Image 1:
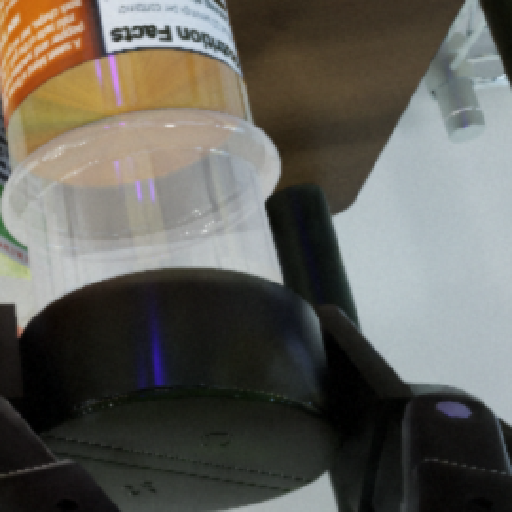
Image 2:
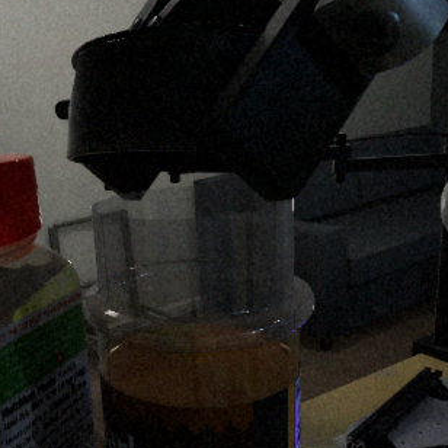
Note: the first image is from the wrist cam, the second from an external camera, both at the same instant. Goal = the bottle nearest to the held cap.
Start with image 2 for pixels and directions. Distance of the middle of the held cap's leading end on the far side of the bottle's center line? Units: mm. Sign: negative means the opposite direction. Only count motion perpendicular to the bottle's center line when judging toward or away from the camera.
+0.1
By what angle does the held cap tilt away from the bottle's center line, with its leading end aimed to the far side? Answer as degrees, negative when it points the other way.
-11
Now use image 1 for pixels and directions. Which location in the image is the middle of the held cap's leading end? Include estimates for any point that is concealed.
[164, 350]
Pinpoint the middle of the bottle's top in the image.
[141, 210]
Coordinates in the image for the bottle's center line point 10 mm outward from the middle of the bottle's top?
[149, 256]
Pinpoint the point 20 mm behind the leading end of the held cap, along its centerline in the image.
[175, 451]
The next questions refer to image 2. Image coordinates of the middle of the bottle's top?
[193, 284]
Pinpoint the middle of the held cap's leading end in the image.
[186, 163]
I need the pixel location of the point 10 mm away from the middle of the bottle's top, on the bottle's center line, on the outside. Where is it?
[191, 244]
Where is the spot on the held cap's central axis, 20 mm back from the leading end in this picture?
[190, 74]
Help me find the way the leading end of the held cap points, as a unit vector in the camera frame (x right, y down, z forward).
[-0.04, 1.00, 0.09]
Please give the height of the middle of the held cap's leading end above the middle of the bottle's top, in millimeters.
29.0 mm
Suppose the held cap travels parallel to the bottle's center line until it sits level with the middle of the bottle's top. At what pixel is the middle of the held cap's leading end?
[191, 284]
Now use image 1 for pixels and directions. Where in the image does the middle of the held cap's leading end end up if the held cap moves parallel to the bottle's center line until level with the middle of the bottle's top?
[139, 211]
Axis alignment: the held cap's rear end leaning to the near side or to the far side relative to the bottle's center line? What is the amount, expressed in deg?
Near side, 12°
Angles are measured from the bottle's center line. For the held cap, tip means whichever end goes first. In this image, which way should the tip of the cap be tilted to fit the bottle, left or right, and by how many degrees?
Left, 4 degrees
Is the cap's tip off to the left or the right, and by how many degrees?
The right, 4°
